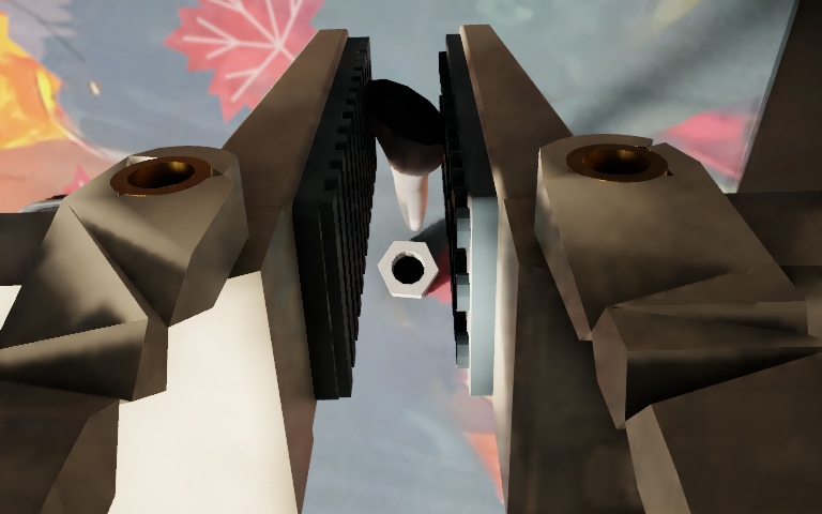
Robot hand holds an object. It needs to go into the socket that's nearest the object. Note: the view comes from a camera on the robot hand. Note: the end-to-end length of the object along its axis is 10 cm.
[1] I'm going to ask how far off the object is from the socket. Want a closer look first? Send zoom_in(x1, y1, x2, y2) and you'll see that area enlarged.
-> zoom_in(340, 190, 490, 340)
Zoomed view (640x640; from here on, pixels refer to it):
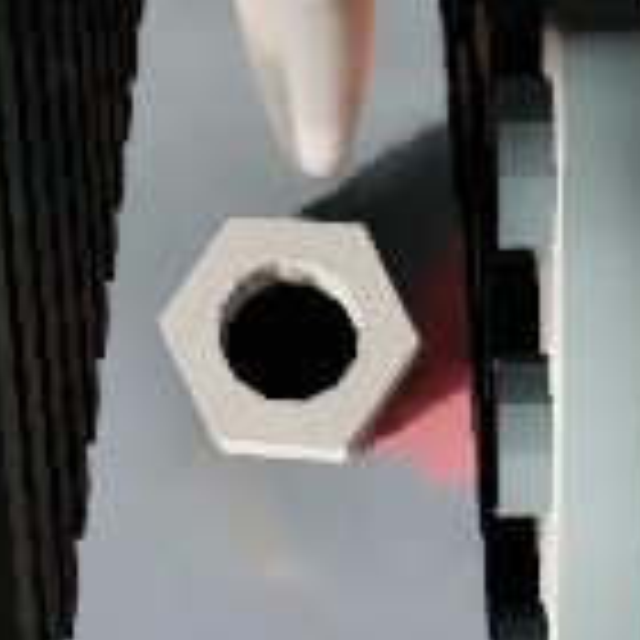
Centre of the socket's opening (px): [289, 331]
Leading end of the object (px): [317, 145]
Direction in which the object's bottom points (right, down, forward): [0.02, 0.09, 1.00]
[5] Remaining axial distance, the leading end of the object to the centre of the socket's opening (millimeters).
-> Unclear from nearly end-on: about 0 to 21 mm. A side view would help.
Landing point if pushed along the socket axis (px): [318, 183]
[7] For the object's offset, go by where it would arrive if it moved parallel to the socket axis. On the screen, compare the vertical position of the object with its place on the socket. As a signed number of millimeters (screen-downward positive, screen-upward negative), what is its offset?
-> -9.7 mm
